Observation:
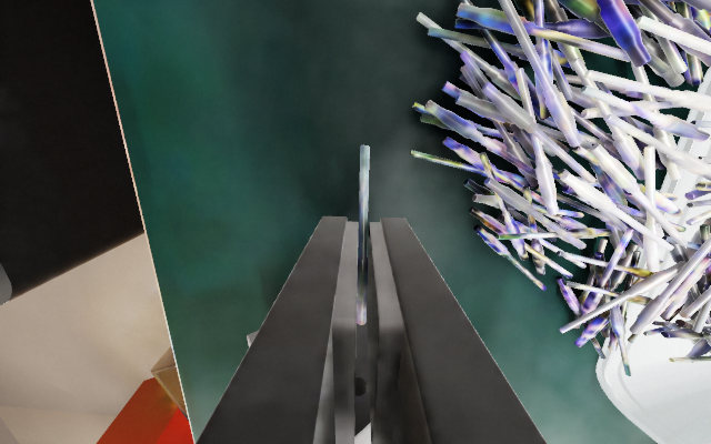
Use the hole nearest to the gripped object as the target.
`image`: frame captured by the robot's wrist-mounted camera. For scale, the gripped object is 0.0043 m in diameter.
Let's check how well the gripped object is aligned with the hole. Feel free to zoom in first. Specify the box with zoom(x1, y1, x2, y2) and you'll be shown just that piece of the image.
zoom(270, 184, 530, 444)
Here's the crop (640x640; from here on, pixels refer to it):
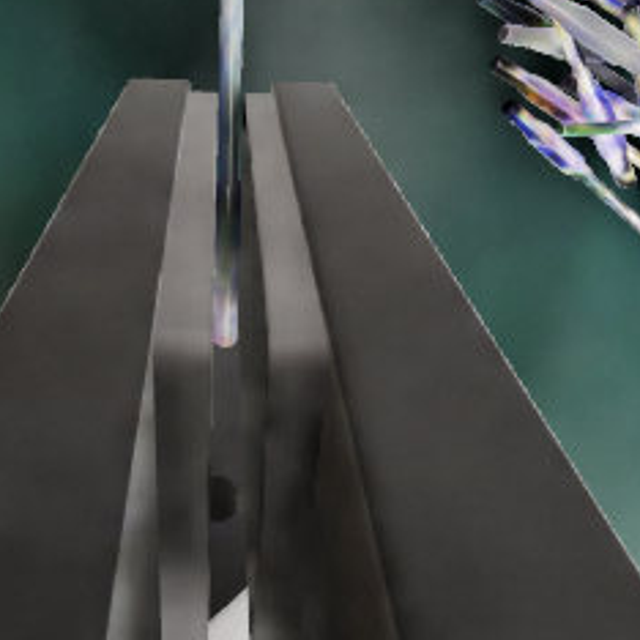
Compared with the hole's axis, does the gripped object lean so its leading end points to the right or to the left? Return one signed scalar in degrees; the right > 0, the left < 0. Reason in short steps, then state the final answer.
Leading end at x=224, y=339
30 mm back along its center line: x=229, y=110
If it were straight, that would be at x=234, y=118
The difference has a component of 5.6 px to the left
At about 9.46 px/mm, that's 5.6 / 9.46 = 0.6 mm
Its back end leans asin(0.6 / 30) = 1° that way, so its leading end points to the right
Final answer: 1
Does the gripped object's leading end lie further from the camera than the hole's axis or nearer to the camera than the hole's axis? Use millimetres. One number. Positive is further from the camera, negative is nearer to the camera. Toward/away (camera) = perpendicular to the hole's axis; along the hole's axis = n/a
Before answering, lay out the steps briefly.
Leading end at x=224, y=339, hole at x=216, y=498
Gap along the axis ≈ 16.4 mm
Pushed straight in, it lands at x=220, y=433
Its miss has a component of 64.4 px further from the camera
Scale that way ≈ 7.56 px/mm
Offset = 64.4 / 7.56 = 8.5 mm
Final answer: 8.5
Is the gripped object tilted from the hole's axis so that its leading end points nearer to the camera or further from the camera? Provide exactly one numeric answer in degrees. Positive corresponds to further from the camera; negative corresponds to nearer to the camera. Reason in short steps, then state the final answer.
If it were straight, the gripped object would be seen about 45° from end-on
It's seen about 49° from end-on
Its back end leans 49 - 45 = 4° further from the camera, so its leading end points nearer to the camera
Final answer: -4
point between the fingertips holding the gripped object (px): x=227, y=198
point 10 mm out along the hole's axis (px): x=219, y=439
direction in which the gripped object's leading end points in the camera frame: [-0.01, 0.95, 0.31]
